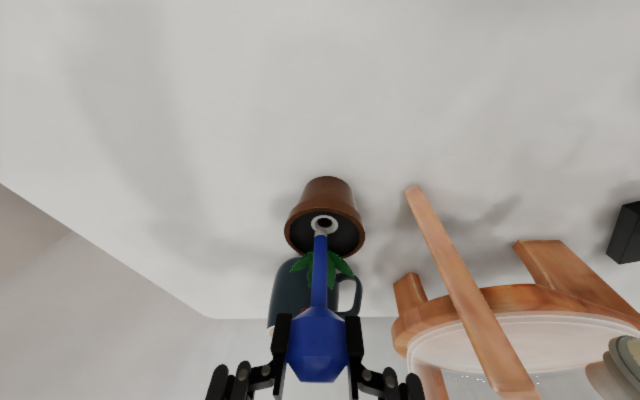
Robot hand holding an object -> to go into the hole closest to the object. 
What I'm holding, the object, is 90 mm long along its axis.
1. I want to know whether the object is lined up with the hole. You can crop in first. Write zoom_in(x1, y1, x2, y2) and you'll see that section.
zoom_in(270, 190, 370, 290)
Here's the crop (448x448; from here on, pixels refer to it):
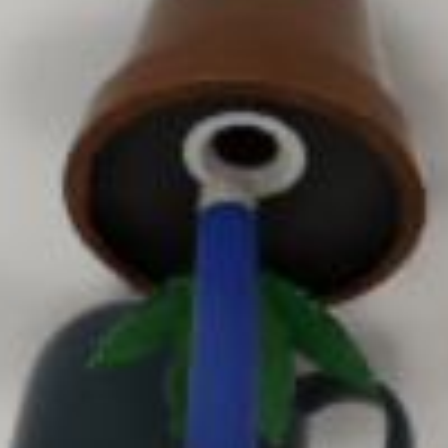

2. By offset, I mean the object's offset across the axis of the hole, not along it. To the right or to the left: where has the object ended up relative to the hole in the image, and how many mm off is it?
To the left, 2.2 mm

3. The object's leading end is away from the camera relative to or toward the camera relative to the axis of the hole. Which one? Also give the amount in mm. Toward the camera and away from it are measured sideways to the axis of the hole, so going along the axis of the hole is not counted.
Away, 5.0 mm

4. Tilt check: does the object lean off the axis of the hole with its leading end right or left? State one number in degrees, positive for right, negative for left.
-4

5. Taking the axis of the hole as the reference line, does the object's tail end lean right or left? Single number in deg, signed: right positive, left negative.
4

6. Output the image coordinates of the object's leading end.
[228, 185]

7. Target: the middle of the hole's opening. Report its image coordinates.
[244, 156]

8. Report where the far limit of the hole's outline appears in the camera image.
[241, 184]

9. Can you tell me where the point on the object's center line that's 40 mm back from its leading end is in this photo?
[222, 404]

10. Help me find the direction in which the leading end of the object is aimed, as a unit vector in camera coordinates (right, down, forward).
[0.03, -0.70, 0.71]

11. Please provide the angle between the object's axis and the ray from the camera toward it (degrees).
54 degrees

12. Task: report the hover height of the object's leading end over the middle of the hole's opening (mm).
2.8 mm

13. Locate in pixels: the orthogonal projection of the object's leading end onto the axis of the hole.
[243, 168]

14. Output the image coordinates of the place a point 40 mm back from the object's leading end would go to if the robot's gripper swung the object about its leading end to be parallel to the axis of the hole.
[205, 392]

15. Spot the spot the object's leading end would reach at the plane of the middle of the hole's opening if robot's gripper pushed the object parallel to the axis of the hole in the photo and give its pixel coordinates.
[230, 174]
